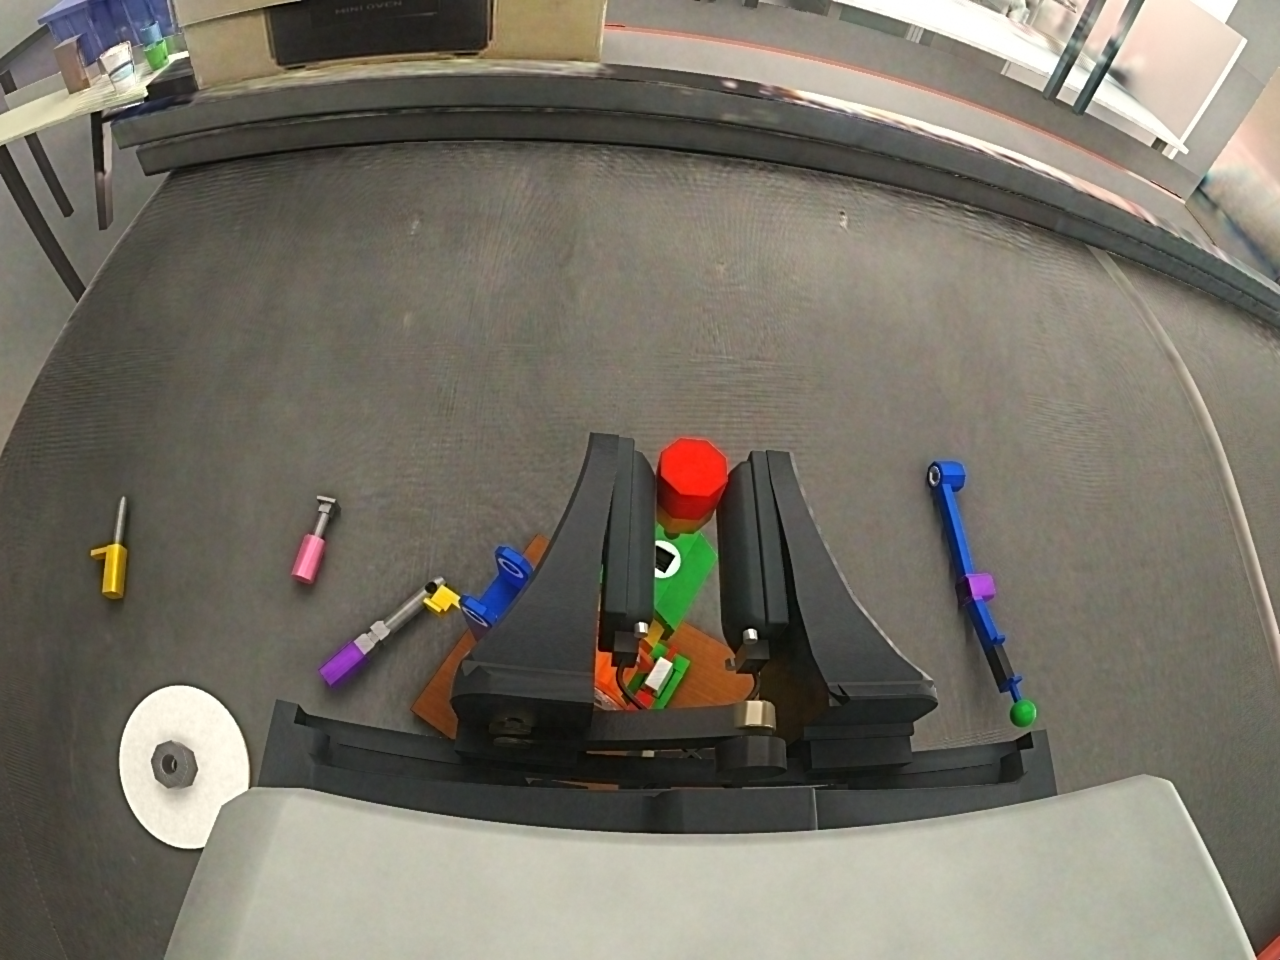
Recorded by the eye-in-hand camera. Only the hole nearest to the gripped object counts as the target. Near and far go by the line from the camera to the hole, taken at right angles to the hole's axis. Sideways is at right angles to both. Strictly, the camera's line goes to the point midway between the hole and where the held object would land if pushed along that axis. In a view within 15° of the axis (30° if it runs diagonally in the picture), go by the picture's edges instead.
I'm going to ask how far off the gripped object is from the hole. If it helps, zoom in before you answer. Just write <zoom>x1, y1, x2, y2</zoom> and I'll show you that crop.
<zoom>600, 460, 750, 610</zoom>
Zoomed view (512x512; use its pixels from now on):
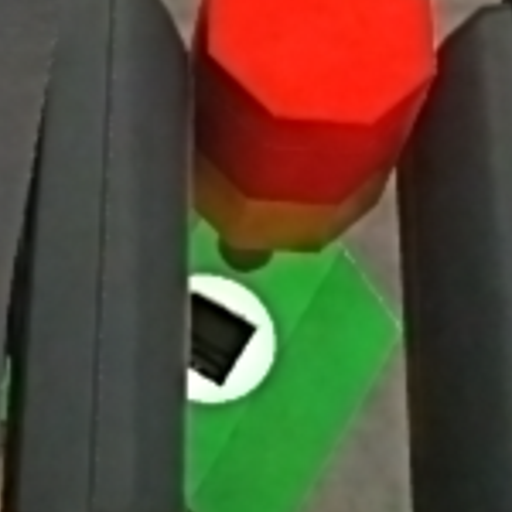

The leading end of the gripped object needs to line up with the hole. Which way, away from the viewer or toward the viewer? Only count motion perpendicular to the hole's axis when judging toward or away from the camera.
away

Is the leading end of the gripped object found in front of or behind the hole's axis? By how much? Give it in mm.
in front, 3 mm

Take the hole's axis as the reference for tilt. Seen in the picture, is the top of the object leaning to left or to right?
left

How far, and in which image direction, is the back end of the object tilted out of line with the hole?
2° to the left

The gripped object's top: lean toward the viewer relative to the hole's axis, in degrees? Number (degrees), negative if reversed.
-1
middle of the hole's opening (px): [207, 337]
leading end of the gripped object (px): [242, 255]
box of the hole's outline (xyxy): [160, 293, 254, 382]
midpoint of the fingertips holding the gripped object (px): [294, 36]
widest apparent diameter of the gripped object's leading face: 54 px
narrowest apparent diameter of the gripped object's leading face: 48 px
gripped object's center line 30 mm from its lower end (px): [304, 72]
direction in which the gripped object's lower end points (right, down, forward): [-0.11, 0.51, 0.85]
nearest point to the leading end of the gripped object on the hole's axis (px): [253, 227]
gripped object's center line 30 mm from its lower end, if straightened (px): [312, 84]
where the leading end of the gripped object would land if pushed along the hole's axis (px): [197, 362]
